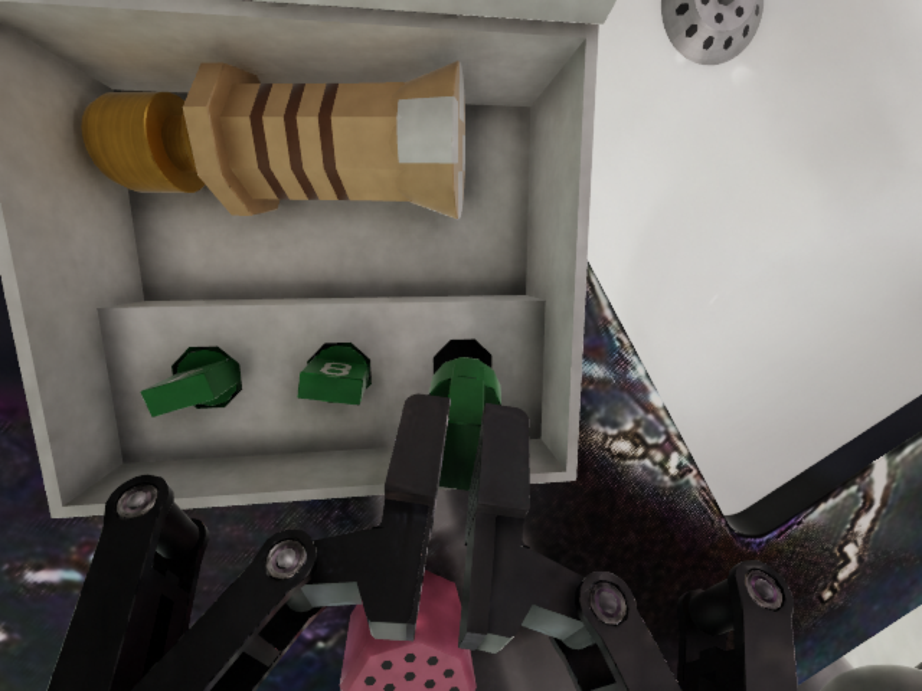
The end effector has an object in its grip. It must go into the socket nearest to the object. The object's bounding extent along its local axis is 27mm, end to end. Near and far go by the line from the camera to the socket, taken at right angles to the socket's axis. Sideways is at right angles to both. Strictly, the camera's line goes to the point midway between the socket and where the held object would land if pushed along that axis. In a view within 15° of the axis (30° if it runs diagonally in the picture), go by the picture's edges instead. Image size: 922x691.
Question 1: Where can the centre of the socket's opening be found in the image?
(462, 368)
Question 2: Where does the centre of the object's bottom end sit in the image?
(465, 383)
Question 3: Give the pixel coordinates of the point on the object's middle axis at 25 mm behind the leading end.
(459, 451)
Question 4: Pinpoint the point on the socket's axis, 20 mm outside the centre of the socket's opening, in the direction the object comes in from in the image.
(473, 387)
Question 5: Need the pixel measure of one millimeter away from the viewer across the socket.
3.2
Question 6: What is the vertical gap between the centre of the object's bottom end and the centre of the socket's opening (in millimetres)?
25.3 mm
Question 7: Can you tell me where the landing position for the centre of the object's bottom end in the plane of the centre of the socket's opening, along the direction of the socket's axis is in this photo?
(454, 359)
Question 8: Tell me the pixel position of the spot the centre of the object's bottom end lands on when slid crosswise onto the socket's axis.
(476, 393)
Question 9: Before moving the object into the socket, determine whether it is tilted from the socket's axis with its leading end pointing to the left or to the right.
right
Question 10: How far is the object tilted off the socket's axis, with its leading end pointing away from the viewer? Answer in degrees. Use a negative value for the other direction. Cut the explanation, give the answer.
-8
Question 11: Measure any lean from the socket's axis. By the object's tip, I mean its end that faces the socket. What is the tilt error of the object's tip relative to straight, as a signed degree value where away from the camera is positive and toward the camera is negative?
-8°
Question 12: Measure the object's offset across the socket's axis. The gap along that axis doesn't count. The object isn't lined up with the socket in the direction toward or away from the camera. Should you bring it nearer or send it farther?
Farther
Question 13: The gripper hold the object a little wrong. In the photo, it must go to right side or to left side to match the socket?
Right side
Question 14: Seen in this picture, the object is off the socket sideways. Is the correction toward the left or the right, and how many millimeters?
Toward the right, 1.1 mm
